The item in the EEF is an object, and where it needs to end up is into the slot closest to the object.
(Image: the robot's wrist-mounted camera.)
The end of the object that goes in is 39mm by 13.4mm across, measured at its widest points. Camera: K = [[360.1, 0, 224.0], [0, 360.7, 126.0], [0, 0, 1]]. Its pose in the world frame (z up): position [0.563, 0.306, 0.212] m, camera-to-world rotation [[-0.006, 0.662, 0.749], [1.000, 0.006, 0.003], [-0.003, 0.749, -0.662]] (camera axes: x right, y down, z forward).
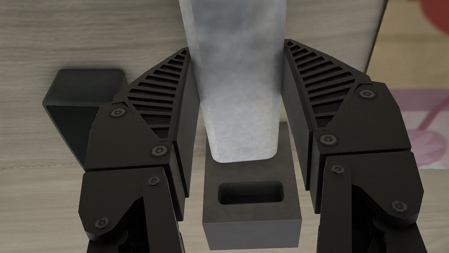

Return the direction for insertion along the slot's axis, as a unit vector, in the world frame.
[1.00, 0.10, 0.00]
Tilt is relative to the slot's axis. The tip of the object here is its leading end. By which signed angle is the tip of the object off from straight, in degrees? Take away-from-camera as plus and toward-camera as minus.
+5°
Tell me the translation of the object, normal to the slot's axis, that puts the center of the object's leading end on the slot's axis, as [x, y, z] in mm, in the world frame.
[-0.2, 2.5, 14.3]
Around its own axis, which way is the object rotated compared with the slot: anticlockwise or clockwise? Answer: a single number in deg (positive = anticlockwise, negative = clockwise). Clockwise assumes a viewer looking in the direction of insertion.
+2
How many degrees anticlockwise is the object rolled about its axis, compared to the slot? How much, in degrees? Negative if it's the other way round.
+2
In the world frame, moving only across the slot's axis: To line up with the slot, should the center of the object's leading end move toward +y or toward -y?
+y
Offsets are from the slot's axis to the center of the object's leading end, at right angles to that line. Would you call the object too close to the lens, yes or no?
No
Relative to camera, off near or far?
Far
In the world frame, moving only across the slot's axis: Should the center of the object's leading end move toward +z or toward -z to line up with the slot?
+z
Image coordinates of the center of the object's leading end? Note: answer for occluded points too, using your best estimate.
(244, 154)
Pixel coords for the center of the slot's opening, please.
(250, 192)
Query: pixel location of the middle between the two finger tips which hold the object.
(238, 70)
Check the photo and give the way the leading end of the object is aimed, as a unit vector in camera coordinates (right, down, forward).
[0.08, 0.60, 0.80]
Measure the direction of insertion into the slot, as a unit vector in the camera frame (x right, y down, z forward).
[0.09, 0.66, 0.75]
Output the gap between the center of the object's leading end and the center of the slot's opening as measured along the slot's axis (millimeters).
20.8
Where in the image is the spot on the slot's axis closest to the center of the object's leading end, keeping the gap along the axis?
(249, 173)
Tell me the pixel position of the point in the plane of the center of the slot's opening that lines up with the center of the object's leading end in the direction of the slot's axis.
(245, 173)
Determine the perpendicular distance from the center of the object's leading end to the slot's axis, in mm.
14.6
